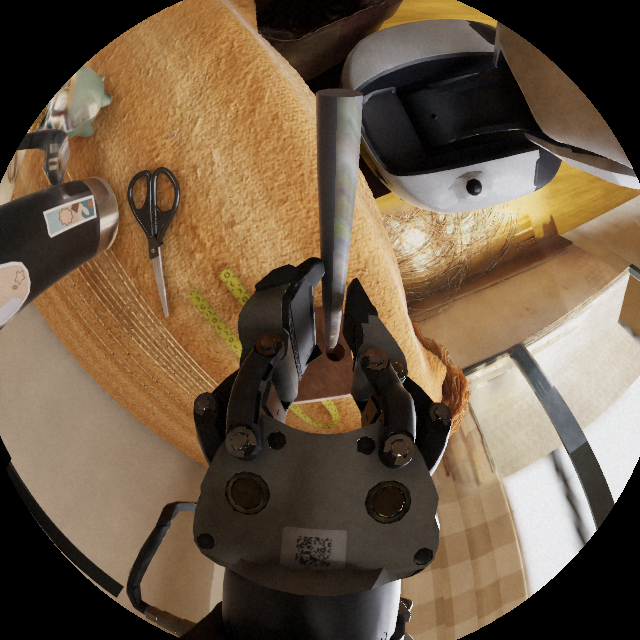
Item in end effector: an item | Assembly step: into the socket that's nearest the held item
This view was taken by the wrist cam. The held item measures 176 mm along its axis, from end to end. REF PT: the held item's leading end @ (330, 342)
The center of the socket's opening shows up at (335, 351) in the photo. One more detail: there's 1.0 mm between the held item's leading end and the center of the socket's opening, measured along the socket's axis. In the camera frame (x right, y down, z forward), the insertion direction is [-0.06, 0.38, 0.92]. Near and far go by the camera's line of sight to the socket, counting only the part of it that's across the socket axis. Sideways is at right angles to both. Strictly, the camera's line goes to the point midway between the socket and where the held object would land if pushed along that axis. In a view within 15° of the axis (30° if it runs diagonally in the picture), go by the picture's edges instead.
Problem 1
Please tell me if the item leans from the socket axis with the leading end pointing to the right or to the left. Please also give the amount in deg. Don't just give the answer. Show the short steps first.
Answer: Leading end at (330, 342)
50 mm back along its center line: (332, 317)
If it were straight, that would be at (338, 319)
The difference has a component of 6.7 px to the left
At about 1.57 px/mm, that's 6.7 / 1.57 = 4.3 mm
Its tail end leans asin(4.3 / 50) = 5° that way, so its leading end points to the right
Answer: 5° right

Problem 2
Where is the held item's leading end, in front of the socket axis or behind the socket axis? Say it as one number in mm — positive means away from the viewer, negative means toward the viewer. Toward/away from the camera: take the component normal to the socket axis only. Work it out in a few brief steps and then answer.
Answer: Leading end at (330, 342), socket at (335, 351)
Gap along the axis ≈ 1.0 mm
Pushed straight in, it lands at (330, 342)
Its miss has a component of 6.6 px away from the viewer
Scale that way ≈ 1.15 px/mm
Offset = 6.6 / 1.15 = 5.7 mm
Answer: +5.7

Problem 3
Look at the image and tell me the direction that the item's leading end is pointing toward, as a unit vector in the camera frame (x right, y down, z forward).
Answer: [0.03, 0.40, 0.92]
